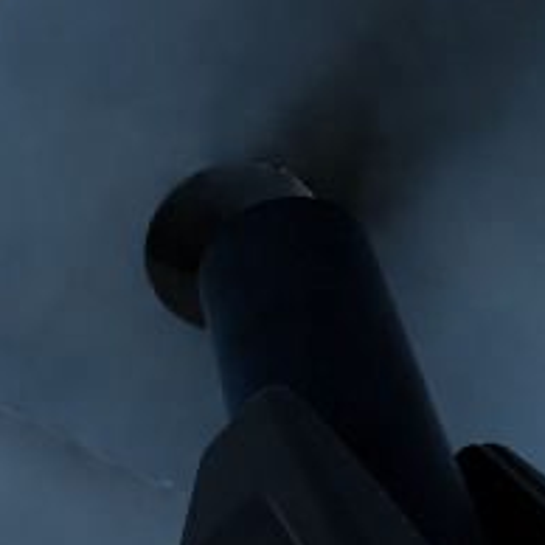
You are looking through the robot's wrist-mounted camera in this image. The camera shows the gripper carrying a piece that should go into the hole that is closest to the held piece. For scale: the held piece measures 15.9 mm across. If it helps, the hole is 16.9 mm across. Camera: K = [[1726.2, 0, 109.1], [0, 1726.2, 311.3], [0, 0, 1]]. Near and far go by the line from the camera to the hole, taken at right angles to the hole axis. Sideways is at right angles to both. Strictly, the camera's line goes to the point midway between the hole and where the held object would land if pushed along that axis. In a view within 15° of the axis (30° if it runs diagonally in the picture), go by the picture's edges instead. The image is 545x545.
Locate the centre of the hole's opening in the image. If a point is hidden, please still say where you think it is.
(236, 248)

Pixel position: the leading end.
(285, 270)

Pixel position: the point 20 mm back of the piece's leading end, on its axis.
(326, 406)

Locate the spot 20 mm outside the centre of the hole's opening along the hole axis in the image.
(283, 341)

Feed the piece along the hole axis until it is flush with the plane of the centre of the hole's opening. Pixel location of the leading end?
(266, 235)

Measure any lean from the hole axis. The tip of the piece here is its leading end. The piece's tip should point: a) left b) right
a

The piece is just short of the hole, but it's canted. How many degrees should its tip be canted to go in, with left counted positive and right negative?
+7°

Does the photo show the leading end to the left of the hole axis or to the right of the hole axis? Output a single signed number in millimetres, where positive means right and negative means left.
3

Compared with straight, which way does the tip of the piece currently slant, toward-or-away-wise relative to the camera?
Toward the camera

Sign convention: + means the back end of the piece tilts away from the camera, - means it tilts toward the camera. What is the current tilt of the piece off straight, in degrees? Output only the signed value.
+7
